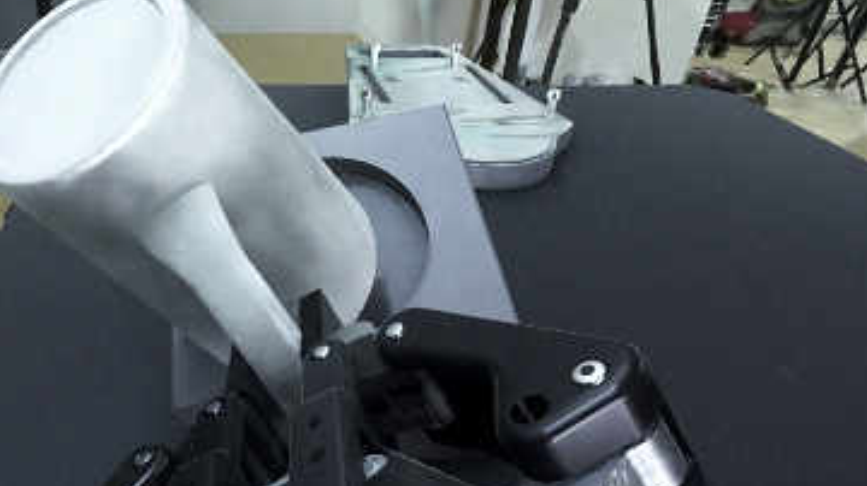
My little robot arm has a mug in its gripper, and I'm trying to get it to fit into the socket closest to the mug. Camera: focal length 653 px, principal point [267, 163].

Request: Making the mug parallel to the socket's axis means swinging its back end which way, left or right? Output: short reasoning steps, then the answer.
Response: Leading end at [277, 267]
50 mm back along its center line: [215, 209]
If it were straight, that would be at [247, 202]
The difference has a component of 32.8 px left
At about 2.91 px/mm, that's 32.8 / 2.91 = 11.3 mm
Its back end leans asin(11.3 / 50) = 13° that way, so its leading end points right
=> right

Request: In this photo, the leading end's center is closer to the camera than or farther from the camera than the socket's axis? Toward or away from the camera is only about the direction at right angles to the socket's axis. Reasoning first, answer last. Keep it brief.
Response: Leading end at [277, 267], socket at [323, 241]
Gap along the axis ≈ 10.5 mm
Pushed straight in, it lands at [282, 279]
Its miss has a component of 20.6 px closer to the camera
Scale that way ≈ 2.11 px/mm
Offset = 20.6 / 2.11 = 9.8 mm
=> closer
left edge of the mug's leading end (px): [188, 314]
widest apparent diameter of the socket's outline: 208 px
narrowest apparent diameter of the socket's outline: 183 px
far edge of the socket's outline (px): [291, 164]
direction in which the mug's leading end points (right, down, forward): [0.44, 0.52, 0.73]
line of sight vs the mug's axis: 36°
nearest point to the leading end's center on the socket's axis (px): [319, 229]
